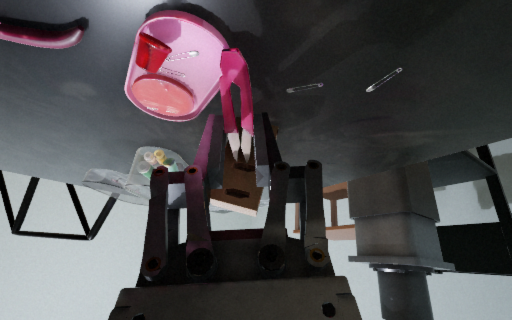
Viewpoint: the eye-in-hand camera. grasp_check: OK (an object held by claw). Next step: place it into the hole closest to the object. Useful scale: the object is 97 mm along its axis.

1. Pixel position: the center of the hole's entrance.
[245, 167]
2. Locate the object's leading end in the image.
[242, 163]
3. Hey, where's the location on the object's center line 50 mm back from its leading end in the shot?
[237, 113]
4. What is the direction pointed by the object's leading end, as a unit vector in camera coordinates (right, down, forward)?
[0.03, 0.77, 0.64]
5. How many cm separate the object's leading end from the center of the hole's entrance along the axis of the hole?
0.5 cm
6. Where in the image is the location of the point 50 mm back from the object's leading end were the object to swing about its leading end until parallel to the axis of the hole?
[239, 135]
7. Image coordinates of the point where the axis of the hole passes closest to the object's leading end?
[244, 164]
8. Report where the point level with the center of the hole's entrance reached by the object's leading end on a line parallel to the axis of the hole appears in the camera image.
[242, 165]
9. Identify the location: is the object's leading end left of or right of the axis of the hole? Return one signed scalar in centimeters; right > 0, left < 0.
-0.2
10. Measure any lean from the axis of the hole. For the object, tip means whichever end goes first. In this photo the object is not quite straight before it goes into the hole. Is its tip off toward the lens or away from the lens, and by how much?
Toward the lens, 27°
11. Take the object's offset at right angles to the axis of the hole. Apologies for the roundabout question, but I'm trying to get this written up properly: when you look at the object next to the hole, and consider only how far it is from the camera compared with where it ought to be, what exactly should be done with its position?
Move it closer to the camera
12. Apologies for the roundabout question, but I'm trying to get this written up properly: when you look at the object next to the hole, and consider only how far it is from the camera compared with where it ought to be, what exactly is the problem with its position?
It's too far from the camera
